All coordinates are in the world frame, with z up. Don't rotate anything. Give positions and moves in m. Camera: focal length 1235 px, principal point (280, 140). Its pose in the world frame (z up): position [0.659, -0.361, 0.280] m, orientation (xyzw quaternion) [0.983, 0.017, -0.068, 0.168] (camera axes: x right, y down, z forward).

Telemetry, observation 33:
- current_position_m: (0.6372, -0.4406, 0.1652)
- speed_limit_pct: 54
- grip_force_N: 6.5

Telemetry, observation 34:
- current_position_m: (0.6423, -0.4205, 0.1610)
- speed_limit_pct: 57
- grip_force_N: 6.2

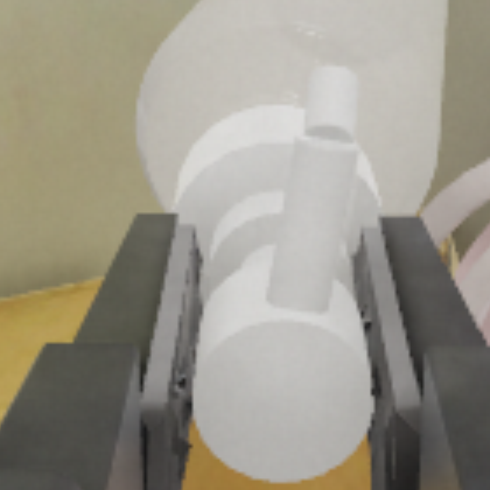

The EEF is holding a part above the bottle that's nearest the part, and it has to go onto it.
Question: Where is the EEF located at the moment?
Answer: (0.6423, -0.4205, 0.1610)
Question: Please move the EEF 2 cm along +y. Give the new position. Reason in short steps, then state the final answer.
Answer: Now at (0.6423, -0.4205, 0.1610)
Move by (0.0000, 0.0200, 0.0000)
x: 0.6423 + 0.0000 = 0.6423
y: -0.4205 + 0.0200 = -0.4005
z: 0.1610 + 0.0000 = 0.1610
Final answer: (0.6423, -0.4005, 0.1610)
